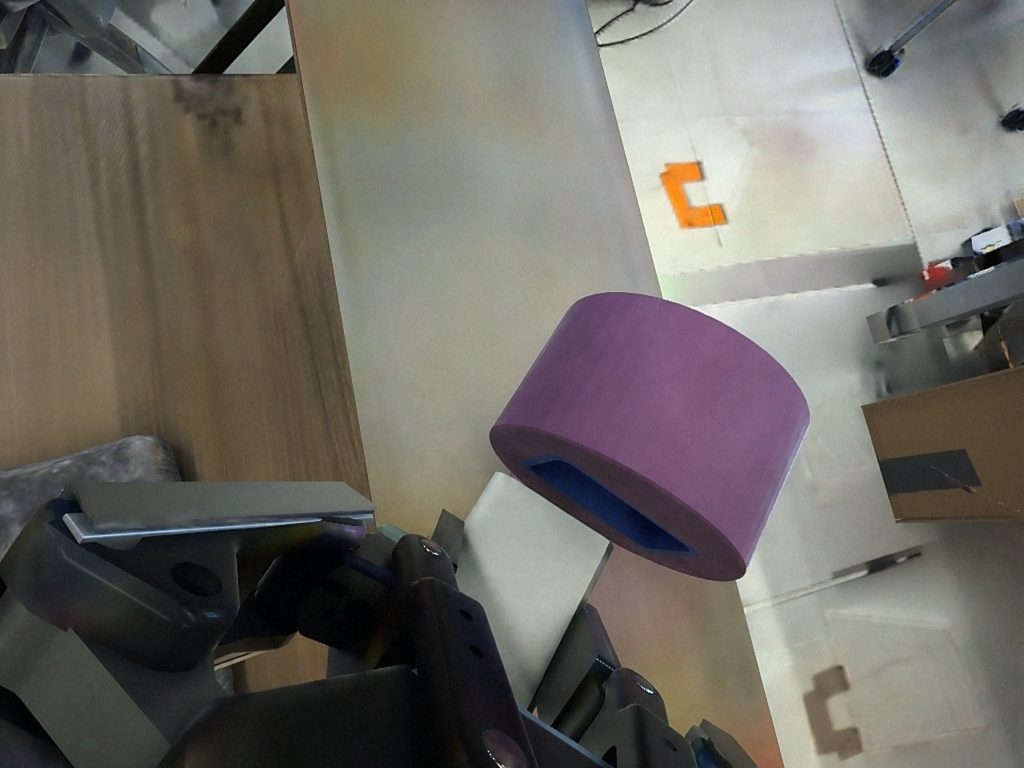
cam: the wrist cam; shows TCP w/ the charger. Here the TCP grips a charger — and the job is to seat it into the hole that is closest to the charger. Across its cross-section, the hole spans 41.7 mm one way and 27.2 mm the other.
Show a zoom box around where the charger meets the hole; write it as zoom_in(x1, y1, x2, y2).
zoom_in(400, 330, 750, 680)
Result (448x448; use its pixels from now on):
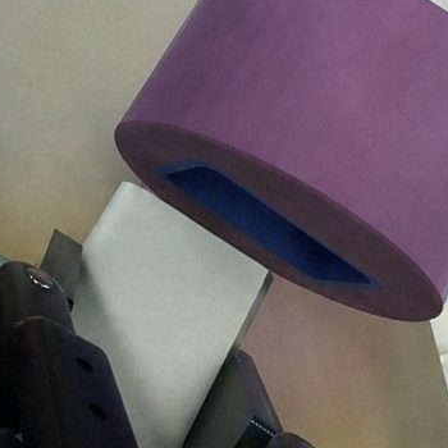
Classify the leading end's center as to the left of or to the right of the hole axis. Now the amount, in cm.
1.27 cm left
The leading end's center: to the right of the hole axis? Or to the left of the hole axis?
Left
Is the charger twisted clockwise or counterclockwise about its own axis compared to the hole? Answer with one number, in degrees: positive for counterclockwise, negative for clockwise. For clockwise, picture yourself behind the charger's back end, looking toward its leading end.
+12
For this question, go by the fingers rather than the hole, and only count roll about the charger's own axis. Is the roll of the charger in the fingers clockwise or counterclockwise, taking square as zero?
Counterclockwise
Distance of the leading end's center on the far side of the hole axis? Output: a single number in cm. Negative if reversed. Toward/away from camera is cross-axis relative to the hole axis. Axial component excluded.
+1.28
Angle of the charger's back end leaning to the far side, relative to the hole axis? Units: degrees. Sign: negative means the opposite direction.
-3
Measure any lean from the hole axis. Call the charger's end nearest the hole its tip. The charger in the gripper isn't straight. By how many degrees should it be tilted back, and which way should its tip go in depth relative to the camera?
3°, tip toward the camera
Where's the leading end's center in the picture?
[190, 233]
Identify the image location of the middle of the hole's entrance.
[264, 226]
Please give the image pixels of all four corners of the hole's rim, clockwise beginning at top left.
[161, 175], [207, 163], [380, 285], [311, 279]
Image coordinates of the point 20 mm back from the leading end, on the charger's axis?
[145, 314]
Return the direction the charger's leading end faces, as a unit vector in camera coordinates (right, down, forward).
[0.50, -0.78, 0.38]
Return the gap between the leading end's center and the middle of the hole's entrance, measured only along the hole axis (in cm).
0.64
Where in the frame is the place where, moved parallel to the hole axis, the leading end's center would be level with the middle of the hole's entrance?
[205, 208]
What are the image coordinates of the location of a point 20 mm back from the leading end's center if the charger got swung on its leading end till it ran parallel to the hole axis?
[144, 315]
